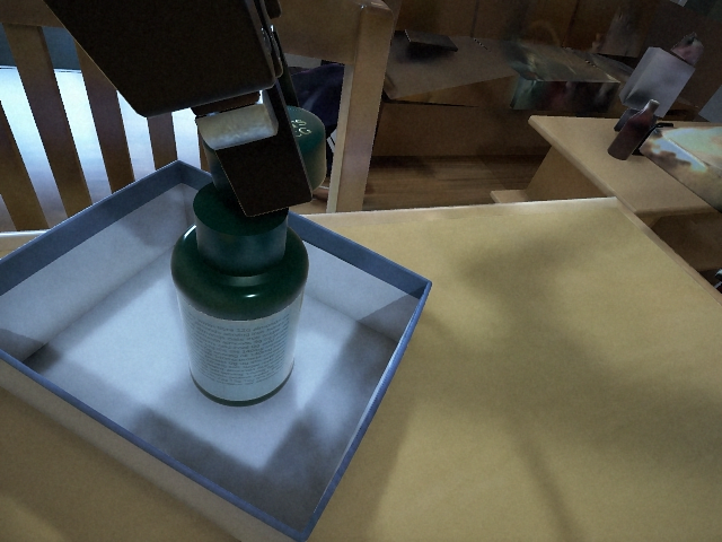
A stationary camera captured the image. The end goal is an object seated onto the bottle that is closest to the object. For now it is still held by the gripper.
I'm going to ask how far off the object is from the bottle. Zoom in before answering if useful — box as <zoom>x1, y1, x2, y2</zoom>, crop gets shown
<zoom>180, 70, 400, 290</zoom>
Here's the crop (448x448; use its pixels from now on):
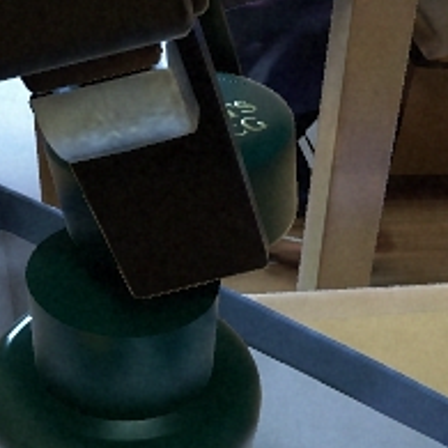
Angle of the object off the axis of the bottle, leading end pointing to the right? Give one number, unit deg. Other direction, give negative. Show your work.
Leading end at (184, 212)
10 mm back along its center line: (176, 159)
If it were straight, that would be at (187, 162)
The difference has a component of 10.8 px to the left
At about 6.17 px/mm, that's 10.8 / 6.17 = 1.8 mm
Its upper end leans asin(1.8 / 10) = 10° that way, so its leading end points to the right
Final answer: 10
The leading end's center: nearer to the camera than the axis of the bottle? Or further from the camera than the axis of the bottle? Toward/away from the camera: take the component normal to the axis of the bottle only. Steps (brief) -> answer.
Leading end at (184, 212), bottle at (125, 273)
Gap along the axis ≈ 4.0 mm
Pushed straight on, it lands at (183, 231)
Its miss has a component of 46.3 px further from the camera
Scale that way ≈ 3.6 px/mm
Offset = 46.3 / 3.6 = 12.9 mm
Final answer: further
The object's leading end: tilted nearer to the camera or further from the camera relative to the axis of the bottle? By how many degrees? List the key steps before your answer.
If it were straight, the object would be seen about 55° from end-on
It's seen about 60° from end-on
Its upper end leans 60 - 55 = 5° further from the camera, so its leading end points nearer to the camera
Final answer: nearer, 5 deg
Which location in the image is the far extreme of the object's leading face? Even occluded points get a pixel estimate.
(184, 158)
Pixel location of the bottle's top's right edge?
(221, 279)
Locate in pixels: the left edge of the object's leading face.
(67, 220)
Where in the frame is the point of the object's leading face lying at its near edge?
(184, 277)
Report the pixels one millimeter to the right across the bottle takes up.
6.3
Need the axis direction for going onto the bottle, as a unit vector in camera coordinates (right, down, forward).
[-0.20, 0.67, 0.71]
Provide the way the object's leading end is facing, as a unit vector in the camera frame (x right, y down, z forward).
[-0.01, 0.72, 0.70]
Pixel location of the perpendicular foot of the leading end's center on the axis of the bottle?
(125, 254)
